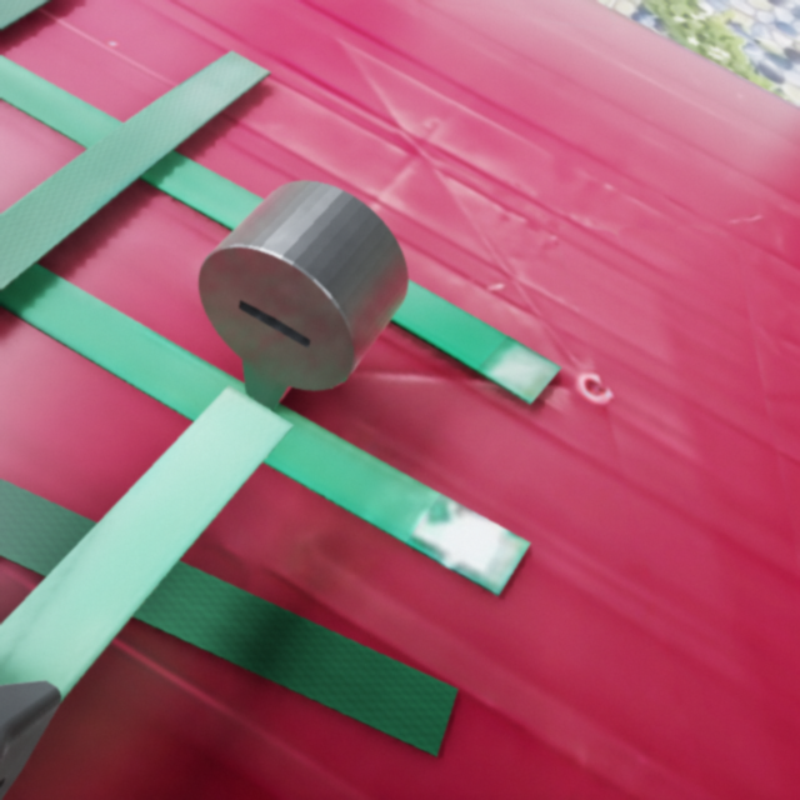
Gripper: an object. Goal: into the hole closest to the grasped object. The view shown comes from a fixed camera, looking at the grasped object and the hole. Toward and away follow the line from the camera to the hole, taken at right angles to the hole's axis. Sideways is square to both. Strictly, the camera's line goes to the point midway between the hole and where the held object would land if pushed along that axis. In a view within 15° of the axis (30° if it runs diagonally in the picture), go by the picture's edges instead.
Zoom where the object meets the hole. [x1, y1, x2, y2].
[100, 270, 460, 630]
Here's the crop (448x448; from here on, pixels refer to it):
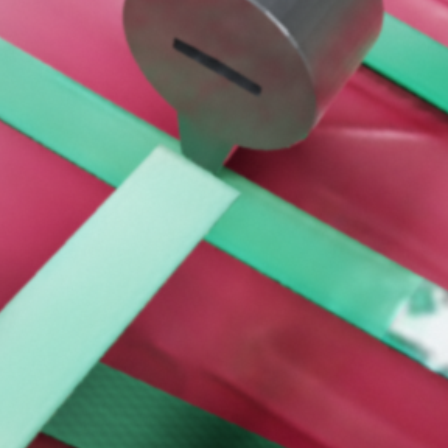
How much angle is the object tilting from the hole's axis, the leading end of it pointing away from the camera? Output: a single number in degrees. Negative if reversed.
4
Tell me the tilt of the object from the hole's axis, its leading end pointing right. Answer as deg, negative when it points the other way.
3
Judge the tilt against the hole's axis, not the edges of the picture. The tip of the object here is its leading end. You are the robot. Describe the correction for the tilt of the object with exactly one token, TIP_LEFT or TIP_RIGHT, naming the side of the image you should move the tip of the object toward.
TIP_LEFT
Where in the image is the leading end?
(200, 169)
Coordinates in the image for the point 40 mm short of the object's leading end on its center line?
(44, 343)
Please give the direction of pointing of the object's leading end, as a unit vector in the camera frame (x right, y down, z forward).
[0.44, -0.61, 0.66]
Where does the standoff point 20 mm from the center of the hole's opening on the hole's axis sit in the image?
(154, 139)
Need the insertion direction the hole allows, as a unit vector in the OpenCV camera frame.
[0.44, -0.67, 0.60]
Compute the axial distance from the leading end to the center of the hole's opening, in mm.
21.8 mm
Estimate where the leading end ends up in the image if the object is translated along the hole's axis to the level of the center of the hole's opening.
(266, 86)
